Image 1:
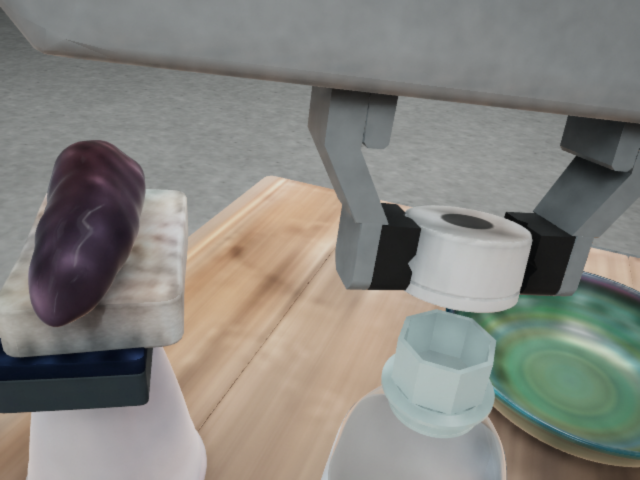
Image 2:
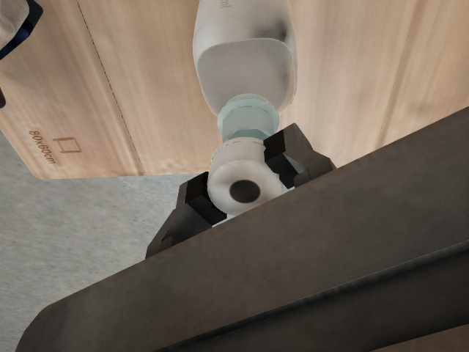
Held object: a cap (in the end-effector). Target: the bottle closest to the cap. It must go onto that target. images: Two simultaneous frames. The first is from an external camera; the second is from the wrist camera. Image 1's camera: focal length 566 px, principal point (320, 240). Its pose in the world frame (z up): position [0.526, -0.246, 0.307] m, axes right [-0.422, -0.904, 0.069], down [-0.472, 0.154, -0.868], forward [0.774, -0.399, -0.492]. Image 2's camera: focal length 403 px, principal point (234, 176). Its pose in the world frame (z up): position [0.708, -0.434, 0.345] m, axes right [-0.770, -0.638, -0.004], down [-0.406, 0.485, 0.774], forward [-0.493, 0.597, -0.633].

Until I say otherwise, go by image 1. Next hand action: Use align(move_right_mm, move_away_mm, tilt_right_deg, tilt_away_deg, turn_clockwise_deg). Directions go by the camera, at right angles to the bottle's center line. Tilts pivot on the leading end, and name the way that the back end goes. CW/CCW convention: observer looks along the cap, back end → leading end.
align(1.5, -2.9, 1, -12, 0)
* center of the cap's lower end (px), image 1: (453, 286)
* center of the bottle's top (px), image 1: (447, 339)
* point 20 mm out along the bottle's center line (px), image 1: (462, 276)
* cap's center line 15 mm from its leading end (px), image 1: (465, 230)
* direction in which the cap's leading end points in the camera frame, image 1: [-0.12, 0.95, 0.30]
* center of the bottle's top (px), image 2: (249, 146)
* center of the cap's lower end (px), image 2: (245, 166)
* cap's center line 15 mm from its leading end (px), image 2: (244, 187)
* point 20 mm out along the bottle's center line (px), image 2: (250, 179)
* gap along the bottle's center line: 14.7 mm
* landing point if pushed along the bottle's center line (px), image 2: (245, 142)
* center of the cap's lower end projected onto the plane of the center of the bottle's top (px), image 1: (443, 331)
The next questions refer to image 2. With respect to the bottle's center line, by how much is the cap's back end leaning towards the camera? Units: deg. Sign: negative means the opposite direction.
+11.9
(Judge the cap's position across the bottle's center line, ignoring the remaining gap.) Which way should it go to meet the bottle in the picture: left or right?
Right
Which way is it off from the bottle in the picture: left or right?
Left
